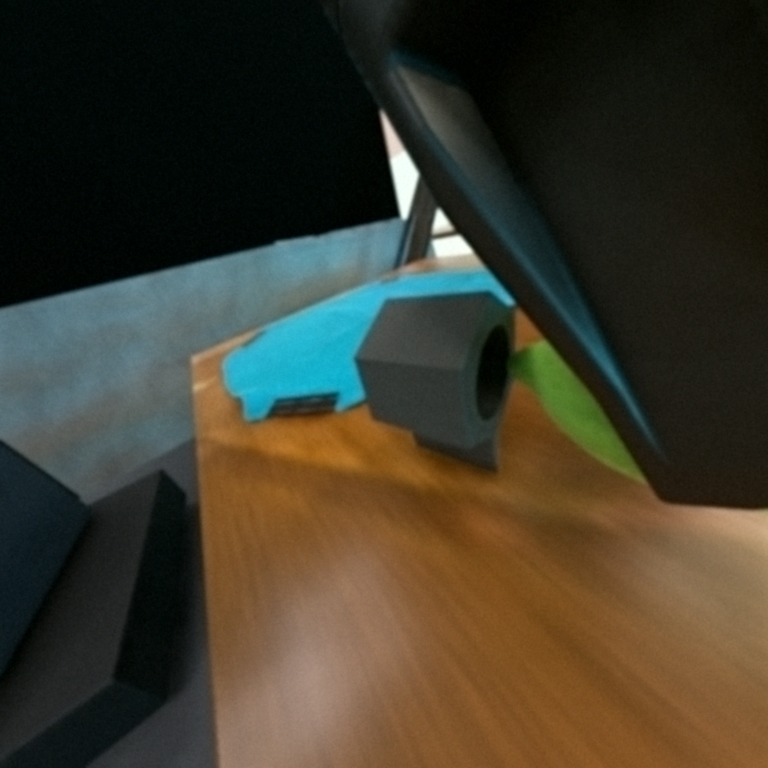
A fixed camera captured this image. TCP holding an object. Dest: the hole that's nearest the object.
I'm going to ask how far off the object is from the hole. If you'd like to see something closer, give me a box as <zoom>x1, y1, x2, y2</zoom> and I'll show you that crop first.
<zoom>360, 260, 580, 480</zoom>
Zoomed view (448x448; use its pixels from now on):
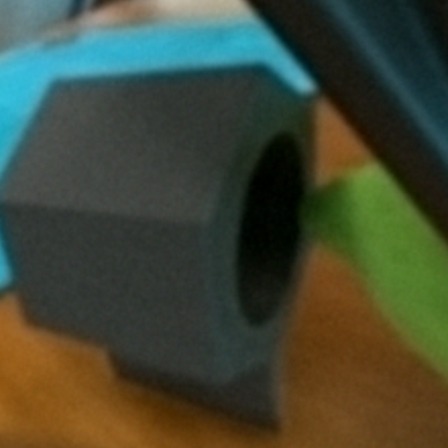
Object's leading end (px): [299, 209]
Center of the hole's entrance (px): [274, 231]
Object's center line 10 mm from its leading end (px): [376, 218]
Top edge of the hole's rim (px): [288, 130]
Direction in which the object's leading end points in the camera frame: [-0.79, -0.17, 0.59]
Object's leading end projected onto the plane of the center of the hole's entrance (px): [288, 208]
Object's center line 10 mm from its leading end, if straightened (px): [376, 215]
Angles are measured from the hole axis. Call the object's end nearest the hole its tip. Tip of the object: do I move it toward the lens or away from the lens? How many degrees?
Away from the lens, 3°
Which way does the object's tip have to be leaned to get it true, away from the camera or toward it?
Away
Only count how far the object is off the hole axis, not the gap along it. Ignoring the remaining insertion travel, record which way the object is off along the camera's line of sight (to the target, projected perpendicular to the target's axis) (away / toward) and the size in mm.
Away, 5.2 mm
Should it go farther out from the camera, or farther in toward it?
Farther in toward the camera, 5.2 mm.
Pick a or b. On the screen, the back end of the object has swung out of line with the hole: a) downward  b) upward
a
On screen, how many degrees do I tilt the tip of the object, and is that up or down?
2°, down
